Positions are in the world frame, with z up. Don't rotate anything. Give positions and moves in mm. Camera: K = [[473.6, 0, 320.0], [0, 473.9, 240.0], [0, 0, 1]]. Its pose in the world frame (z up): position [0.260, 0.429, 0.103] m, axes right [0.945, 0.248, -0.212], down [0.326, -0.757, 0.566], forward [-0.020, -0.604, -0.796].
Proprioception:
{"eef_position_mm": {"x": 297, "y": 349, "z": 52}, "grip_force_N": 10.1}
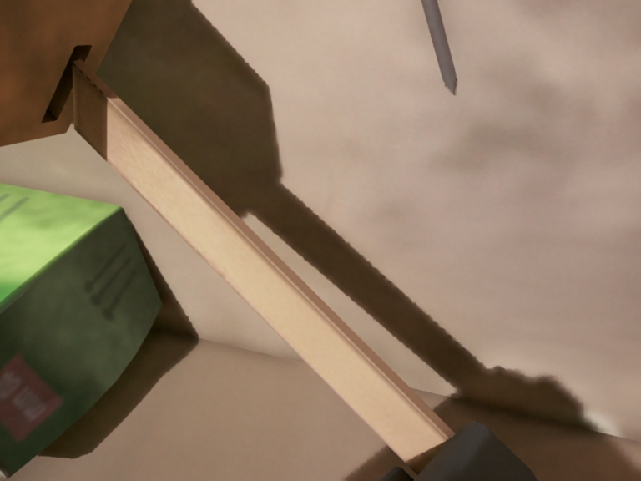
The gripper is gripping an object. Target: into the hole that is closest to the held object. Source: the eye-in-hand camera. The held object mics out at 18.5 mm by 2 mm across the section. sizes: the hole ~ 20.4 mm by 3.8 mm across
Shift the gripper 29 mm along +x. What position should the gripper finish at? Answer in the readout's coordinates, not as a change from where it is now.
{"x": 326, "y": 349, "z": 52}
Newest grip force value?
10.1 N
